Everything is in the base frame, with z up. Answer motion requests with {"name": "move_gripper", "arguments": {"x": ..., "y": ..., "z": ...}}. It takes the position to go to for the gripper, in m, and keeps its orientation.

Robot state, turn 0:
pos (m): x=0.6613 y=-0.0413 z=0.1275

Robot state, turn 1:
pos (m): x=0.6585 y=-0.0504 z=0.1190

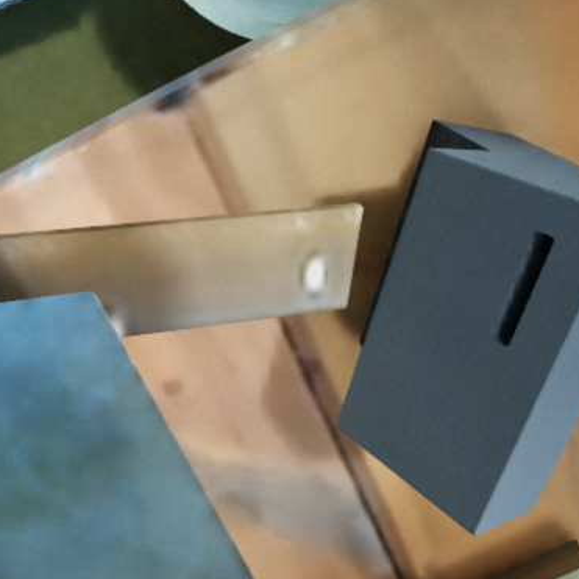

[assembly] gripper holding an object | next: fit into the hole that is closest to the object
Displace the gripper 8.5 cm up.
{"name": "move_gripper", "arguments": {"x": 0.6585, "y": -0.0504, "z": 0.2040}}

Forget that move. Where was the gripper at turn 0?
x=0.6613 y=-0.0413 z=0.1275
